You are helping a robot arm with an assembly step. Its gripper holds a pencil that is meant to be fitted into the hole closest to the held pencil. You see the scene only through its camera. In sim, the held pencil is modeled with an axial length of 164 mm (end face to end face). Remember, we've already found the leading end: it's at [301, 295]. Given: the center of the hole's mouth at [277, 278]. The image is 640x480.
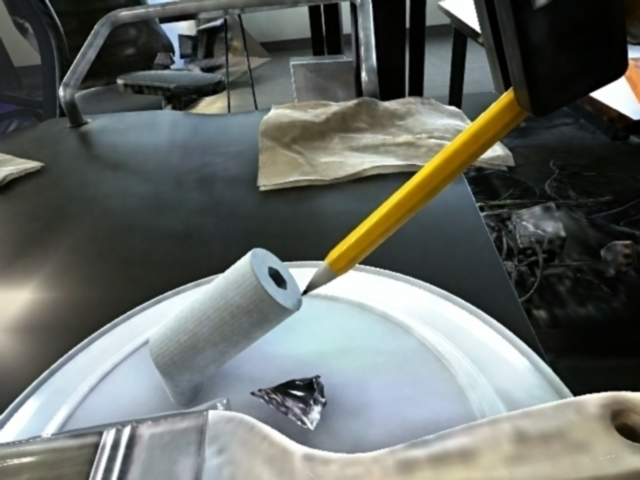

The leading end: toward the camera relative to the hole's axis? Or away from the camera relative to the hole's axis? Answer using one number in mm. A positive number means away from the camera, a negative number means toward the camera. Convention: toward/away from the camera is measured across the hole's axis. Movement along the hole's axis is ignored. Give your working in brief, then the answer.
Leading end at [301, 295], hole at [277, 278]
Gap along the axis ≈ 0.7 mm
Pushed straight in, it lands at [299, 296]
Its miss has a component of 6.7 px away from the camera
Scale that way ≈ 1.35 px/mm
Offset = 6.7 / 1.35 = 5.0 mm
Answer: 5.0

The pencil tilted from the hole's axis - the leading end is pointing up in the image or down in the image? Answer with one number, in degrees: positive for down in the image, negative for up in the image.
5

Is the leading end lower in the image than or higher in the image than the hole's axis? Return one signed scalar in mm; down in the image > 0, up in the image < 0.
8.1

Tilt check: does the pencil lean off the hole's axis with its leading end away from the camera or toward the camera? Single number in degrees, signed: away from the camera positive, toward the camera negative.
3

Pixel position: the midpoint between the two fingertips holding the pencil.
[555, 88]

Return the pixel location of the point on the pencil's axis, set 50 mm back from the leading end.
[434, 177]

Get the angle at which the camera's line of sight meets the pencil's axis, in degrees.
65 deg

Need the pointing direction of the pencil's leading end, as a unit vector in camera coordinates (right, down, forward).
[-0.70, 0.64, 0.32]
